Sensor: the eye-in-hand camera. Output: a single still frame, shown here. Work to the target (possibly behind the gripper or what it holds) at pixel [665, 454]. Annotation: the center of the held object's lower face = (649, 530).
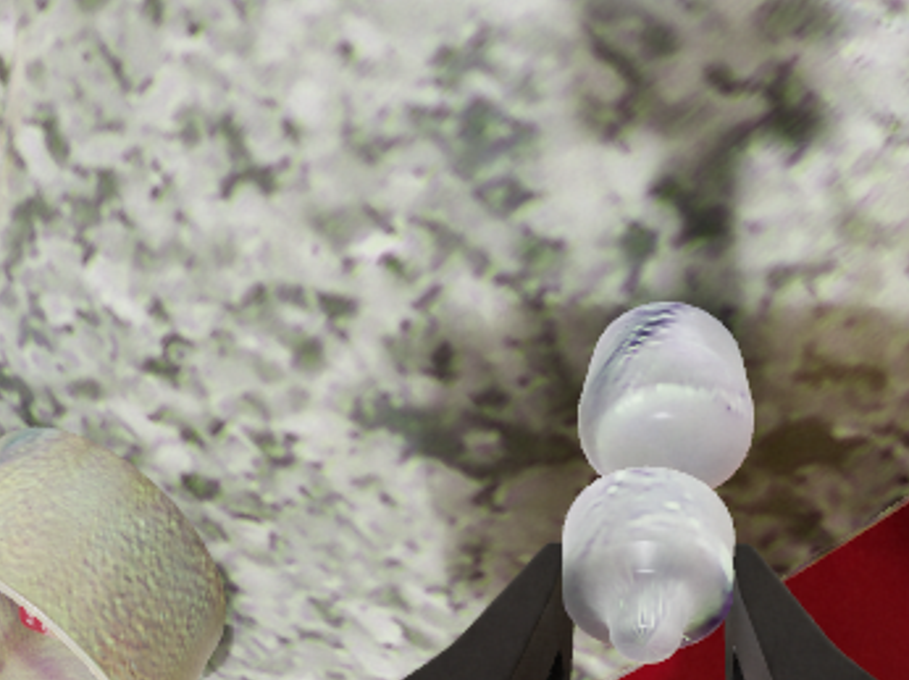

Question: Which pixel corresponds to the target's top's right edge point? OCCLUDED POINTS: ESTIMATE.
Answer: (719, 456)
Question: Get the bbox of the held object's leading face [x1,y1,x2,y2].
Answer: [565, 463, 733, 590]
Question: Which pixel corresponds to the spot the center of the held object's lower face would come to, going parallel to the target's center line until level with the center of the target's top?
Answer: (653, 444)
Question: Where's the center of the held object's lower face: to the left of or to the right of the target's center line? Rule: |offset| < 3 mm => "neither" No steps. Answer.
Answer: neither
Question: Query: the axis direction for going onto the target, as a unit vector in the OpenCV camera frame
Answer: [0.02, -0.44, 0.90]
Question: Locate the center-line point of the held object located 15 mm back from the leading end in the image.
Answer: (646, 609)
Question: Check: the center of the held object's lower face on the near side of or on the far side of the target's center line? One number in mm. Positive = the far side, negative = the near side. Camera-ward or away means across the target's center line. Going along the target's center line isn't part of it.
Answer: -2
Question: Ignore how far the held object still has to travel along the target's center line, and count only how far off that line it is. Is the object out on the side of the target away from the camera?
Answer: No
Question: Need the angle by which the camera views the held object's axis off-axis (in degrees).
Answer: 41
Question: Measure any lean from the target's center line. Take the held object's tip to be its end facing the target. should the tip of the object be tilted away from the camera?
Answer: yes
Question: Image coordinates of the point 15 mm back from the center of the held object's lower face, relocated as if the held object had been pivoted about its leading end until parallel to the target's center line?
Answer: (645, 606)
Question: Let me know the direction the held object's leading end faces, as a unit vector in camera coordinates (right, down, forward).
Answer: [0.01, -0.48, 0.88]
